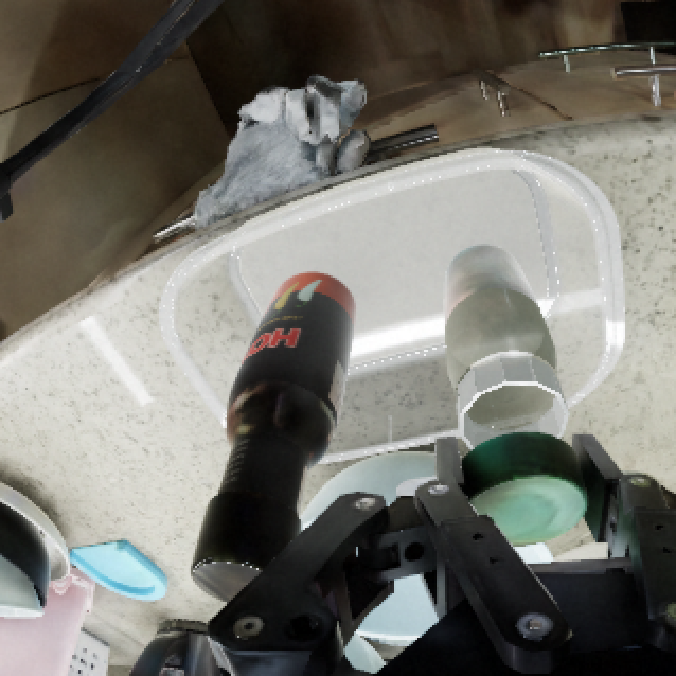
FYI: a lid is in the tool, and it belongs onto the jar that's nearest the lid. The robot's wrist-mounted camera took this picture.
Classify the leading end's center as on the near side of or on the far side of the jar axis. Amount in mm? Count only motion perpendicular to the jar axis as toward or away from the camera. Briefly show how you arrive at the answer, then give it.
Leading end at (516, 472), jar at (514, 423)
Gap along the axis ≈ 9.4 mm
Pushed straight on, it lands at (513, 452)
Its miss has a component of 27.7 px to the far side
Scale that way ≈ 2.05 px/mm
Offset = 27.7 / 2.05 = 13.5 mm
So: 13.5 mm to the far side
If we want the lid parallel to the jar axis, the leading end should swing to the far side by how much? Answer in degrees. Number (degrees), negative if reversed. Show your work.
Leading end at (516, 472)
10 mm back along its center line: (520, 496)
If it were straight, that would be at (520, 496)
The difference has a component of 0.4 px to the far side
At about 1.86 px/mm, that's 0.4 / 1.86 = 0.2 mm
Its back end leans asin(0.2 / 10) = 1° that way, so its leading end points to the near side
So: 1
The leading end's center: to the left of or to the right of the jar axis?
Left
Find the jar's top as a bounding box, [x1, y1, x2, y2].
[459, 380, 568, 460]
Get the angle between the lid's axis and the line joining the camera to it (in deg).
52
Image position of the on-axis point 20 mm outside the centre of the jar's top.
(522, 470)
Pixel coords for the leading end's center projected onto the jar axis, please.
(518, 444)
